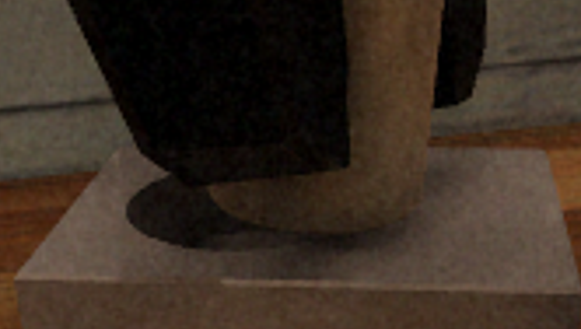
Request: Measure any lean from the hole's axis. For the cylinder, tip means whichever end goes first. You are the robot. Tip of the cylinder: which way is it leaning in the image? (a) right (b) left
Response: b

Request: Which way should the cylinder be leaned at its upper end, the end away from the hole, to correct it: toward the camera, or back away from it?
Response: Back away from it

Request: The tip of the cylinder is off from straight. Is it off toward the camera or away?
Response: away

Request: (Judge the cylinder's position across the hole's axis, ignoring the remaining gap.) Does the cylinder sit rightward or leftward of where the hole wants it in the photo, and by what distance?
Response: Rightward, 9.3 mm

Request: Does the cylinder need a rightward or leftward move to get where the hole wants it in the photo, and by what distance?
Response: Leftward, 9.3 mm

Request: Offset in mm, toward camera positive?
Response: 2.5 mm

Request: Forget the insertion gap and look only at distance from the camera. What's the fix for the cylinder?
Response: Move it away from the camera.
